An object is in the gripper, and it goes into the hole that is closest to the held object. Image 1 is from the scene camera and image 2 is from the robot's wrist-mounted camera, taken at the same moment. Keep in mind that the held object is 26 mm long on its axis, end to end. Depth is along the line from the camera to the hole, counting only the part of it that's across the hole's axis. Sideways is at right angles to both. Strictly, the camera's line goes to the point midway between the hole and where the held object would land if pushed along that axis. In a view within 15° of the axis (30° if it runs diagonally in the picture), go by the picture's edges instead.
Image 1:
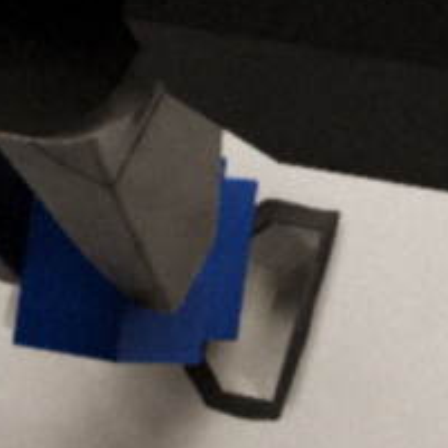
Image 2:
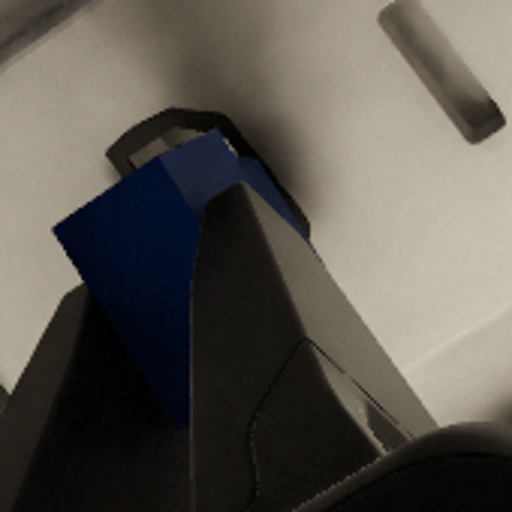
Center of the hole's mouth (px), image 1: (256, 307)
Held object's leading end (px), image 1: (214, 255)
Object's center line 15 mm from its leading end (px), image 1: (135, 251)
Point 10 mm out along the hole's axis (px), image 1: (209, 279)
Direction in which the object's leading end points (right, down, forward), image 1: [0.52, 0.06, 0.85]
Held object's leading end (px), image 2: (259, 234)
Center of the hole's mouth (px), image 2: (218, 204)
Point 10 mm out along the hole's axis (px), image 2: (200, 246)
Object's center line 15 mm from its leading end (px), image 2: (208, 267)
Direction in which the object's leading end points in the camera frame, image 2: [0.29, -0.02, 0.96]
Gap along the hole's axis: 5 mm
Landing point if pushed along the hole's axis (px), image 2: (266, 214)
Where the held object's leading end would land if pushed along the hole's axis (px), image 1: (236, 268)
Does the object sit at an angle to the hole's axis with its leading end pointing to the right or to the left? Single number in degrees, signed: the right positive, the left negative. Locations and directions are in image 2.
13
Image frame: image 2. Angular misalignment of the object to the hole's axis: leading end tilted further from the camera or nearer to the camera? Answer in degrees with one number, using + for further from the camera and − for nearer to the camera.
8
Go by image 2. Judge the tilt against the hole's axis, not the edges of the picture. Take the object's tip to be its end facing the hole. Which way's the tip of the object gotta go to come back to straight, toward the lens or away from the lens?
Toward
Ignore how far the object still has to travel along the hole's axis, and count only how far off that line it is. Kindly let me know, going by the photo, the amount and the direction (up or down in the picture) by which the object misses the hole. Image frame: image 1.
Up, 2 mm
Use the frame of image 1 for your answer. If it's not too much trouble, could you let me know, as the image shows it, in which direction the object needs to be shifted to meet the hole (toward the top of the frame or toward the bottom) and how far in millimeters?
Toward the bottom of the frame, 2 mm
